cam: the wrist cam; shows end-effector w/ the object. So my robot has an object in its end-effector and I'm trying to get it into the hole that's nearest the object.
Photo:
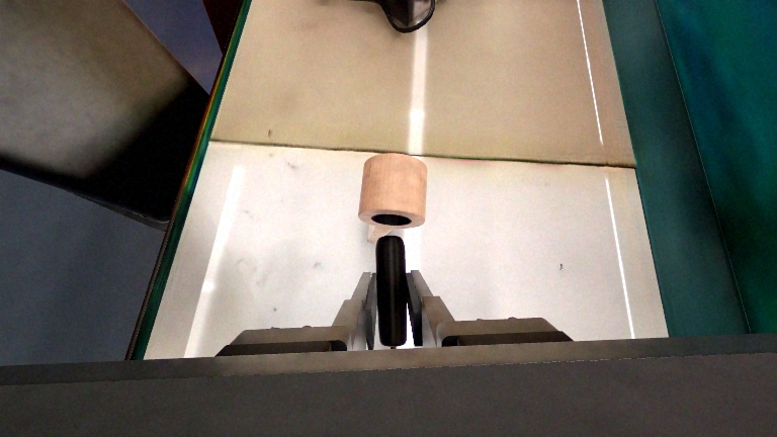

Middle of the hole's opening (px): (391, 220)
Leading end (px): (389, 237)
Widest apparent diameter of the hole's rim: 38 px
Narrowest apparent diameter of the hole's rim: 10 px
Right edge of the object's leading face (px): (402, 236)
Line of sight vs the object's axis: 78 degrees
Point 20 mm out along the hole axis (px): (388, 256)

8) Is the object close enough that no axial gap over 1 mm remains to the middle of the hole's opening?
No
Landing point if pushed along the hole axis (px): (391, 220)

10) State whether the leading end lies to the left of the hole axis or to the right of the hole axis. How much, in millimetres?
0.1 mm left

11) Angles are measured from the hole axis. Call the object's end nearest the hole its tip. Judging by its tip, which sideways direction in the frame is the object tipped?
Left

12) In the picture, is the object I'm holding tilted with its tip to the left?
Yes

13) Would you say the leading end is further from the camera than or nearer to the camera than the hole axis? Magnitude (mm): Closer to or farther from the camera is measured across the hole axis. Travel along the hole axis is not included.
0.1 mm nearer
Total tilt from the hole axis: 6 degrees
